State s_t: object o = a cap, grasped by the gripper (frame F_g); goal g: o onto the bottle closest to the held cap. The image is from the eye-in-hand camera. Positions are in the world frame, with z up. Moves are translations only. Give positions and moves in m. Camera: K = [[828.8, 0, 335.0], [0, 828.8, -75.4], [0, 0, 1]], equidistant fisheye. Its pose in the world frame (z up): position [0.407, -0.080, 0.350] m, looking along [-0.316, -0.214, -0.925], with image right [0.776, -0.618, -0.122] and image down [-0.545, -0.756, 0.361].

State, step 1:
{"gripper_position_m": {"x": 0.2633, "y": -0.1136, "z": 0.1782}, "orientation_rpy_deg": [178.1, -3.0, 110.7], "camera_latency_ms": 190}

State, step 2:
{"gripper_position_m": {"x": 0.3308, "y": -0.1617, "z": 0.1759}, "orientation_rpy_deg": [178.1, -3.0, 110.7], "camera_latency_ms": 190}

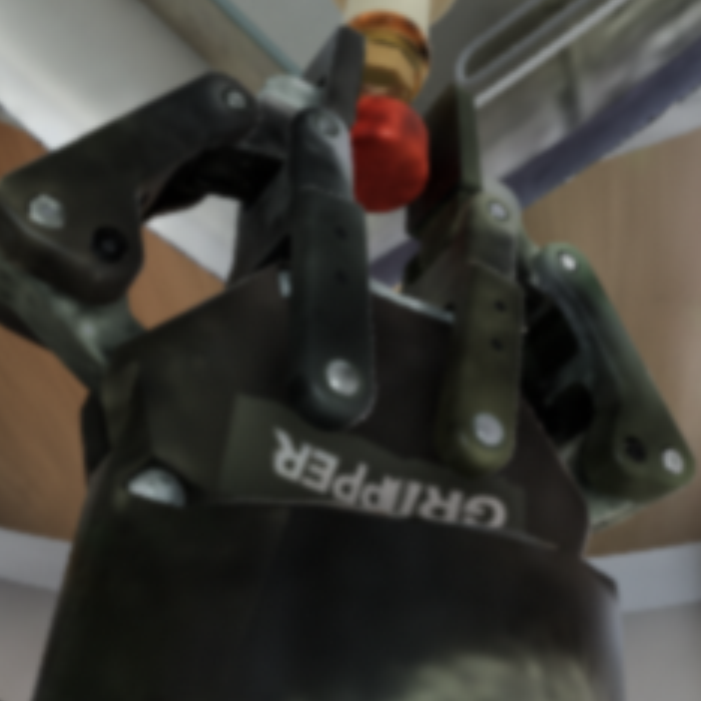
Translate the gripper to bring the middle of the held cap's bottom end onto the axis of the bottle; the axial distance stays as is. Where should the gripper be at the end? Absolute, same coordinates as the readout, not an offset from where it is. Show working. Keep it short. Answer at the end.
Now at {"x": 0.3308, "y": -0.1617, "z": 0.1759}
Move by {"x": 0.0010, "y": 0.0038, "z": 0.0000}
x: 0.3308 + 0.0010 = 0.3318
y: -0.1617 + 0.0038 = -0.1579
z: 0.1759 + 0.0000 = 0.1759
Answer: {"x": 0.3318, "y": -0.1579, "z": 0.1759}

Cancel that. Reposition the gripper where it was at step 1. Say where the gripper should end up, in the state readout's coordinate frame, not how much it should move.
{"x": 0.2633, "y": -0.1136, "z": 0.1782}

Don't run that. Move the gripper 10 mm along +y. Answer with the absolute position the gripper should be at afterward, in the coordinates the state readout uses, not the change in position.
{"x": 0.3308, "y": -0.1517, "z": 0.1759}
